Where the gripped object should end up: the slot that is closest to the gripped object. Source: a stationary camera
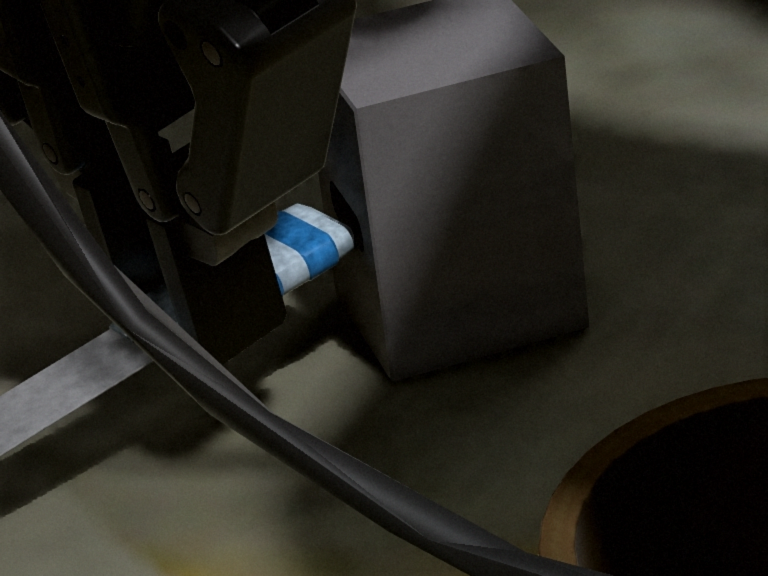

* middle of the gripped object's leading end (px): (330, 222)
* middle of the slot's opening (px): (346, 216)
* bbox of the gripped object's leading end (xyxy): [303, 201, 359, 244]
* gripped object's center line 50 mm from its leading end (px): (145, 336)
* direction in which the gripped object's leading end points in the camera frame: [0.76, -0.49, 0.43]
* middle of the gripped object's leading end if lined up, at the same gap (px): (330, 220)
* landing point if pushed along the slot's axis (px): (347, 218)
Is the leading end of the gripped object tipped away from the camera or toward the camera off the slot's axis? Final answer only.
away
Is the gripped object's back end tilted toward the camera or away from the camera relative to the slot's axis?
toward
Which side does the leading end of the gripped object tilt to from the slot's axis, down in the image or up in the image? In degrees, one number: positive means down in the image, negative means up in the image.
-15
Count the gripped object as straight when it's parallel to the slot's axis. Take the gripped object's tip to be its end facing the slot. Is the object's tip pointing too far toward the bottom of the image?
No
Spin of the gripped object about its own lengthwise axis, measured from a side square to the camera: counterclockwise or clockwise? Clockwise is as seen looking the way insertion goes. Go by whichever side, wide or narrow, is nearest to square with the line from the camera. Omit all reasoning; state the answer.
clockwise
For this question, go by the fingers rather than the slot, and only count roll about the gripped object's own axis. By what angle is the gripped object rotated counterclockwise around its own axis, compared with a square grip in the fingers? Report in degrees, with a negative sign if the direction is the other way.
1
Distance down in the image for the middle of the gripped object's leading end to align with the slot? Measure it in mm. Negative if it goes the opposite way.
0
